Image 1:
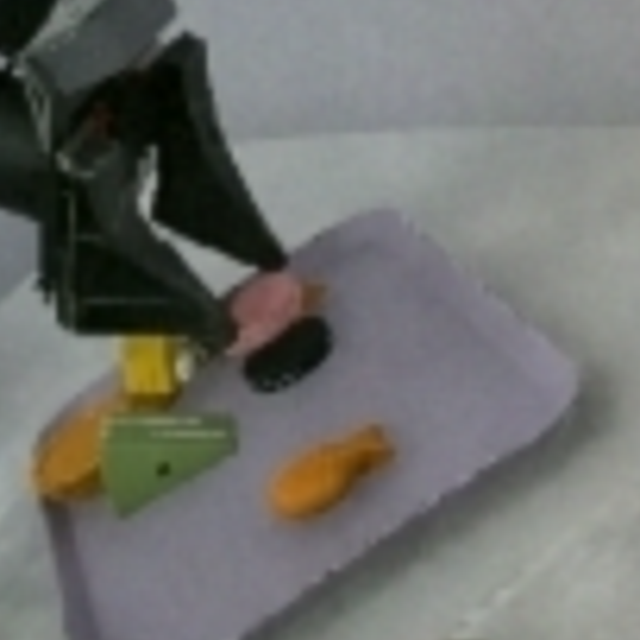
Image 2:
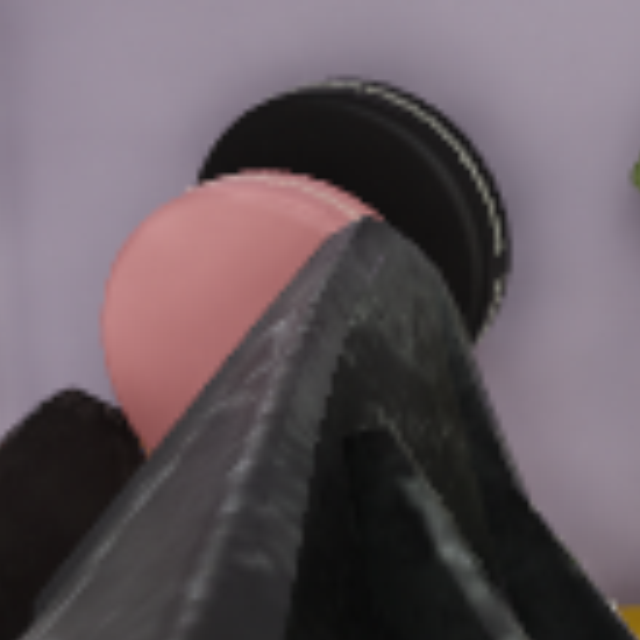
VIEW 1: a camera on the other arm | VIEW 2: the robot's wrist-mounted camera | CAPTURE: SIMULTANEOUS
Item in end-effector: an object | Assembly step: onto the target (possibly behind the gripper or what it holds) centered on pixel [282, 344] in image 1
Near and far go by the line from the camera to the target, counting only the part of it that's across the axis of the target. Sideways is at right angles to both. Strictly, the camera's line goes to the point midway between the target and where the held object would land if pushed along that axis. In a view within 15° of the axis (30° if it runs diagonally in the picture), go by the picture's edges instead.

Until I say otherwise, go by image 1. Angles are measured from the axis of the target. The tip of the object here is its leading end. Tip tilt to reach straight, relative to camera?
5° toward the camera.

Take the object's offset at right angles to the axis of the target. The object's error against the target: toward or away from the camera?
Away

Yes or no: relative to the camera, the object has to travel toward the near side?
Yes

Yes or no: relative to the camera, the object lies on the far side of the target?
Yes

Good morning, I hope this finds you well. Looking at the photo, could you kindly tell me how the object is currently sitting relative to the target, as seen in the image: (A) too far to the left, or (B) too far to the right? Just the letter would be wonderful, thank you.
A

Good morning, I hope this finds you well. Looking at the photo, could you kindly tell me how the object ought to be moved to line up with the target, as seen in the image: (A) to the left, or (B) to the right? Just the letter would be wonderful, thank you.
B

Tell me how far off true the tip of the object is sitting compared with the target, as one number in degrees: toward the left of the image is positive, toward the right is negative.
-5°
